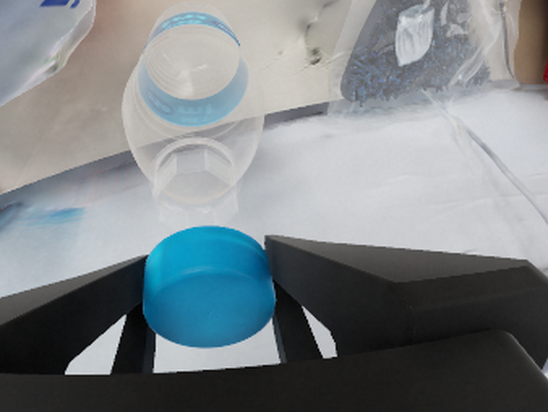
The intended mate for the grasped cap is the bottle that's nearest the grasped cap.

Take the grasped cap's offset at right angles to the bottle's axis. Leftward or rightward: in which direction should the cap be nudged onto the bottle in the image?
Leftward
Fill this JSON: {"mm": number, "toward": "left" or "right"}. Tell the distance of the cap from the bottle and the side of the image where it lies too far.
{"mm": 2.1, "toward": "right"}
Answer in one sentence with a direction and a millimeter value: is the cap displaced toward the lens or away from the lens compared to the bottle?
It is displaced 2.8 mm away from the lens.
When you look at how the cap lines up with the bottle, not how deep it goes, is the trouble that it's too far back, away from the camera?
Yes
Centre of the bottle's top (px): (196, 203)
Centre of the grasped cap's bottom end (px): (207, 272)
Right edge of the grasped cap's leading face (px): (268, 268)
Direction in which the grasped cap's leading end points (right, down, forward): [-0.07, -0.71, 0.71]
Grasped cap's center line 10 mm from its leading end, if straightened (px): (209, 302)
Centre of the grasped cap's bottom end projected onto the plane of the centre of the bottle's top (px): (203, 209)
